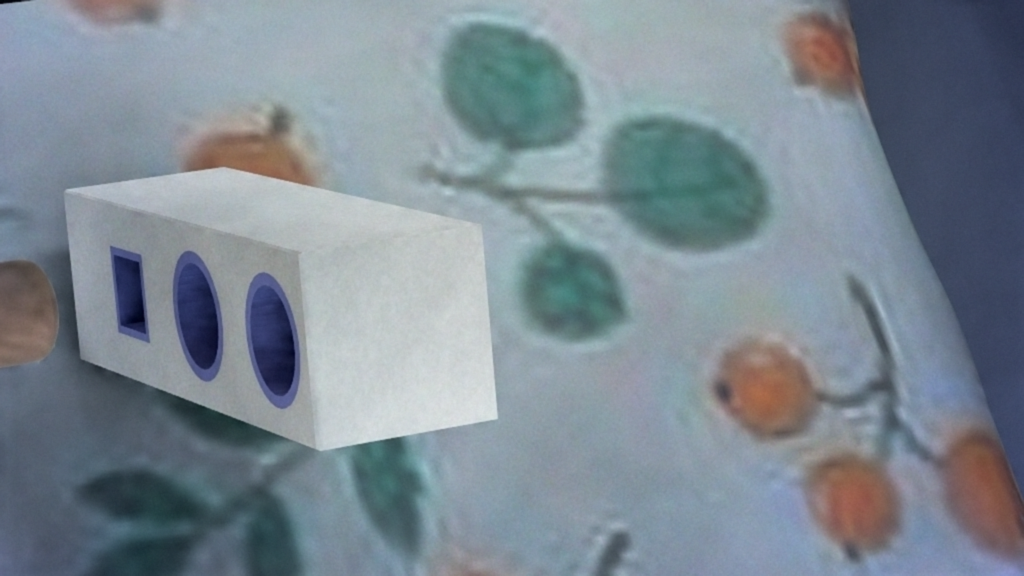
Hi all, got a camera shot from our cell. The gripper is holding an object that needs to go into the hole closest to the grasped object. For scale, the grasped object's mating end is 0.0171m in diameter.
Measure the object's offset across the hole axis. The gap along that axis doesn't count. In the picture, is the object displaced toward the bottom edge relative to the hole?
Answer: No
